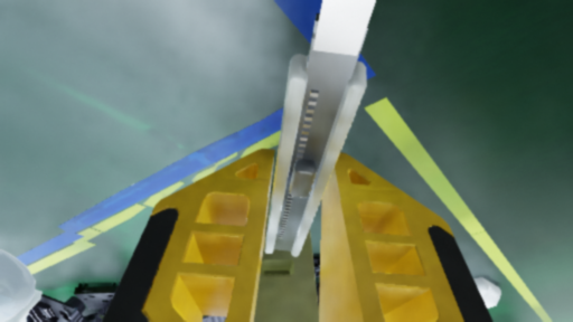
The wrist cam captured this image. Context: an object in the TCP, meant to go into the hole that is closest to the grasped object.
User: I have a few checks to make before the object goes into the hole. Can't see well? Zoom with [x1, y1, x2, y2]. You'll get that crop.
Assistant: [210, 180, 350, 320]
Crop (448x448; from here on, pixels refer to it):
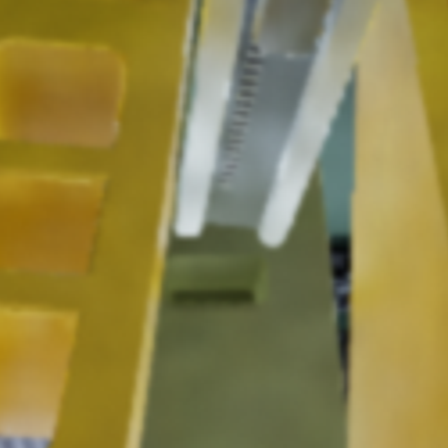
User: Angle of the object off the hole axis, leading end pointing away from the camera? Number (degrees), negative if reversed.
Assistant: 6
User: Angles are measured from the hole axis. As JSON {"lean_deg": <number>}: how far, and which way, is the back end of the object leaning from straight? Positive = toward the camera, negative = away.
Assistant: {"lean_deg": 6}
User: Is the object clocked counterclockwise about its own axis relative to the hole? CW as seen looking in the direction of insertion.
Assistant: No
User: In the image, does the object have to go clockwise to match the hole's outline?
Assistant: No.
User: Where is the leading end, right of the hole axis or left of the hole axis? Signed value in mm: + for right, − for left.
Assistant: 0
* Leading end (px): (230, 219)
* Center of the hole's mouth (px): (216, 279)
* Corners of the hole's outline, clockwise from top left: (163, 256), (266, 254), (270, 302), (164, 305)
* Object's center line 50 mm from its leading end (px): (267, 75)
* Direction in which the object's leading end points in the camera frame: [-0.09, 0.49, 0.87]
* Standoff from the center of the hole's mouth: 23 mm
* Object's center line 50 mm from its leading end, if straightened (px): (278, 33)
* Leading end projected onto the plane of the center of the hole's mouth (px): (214, 279)
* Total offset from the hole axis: 0 mm
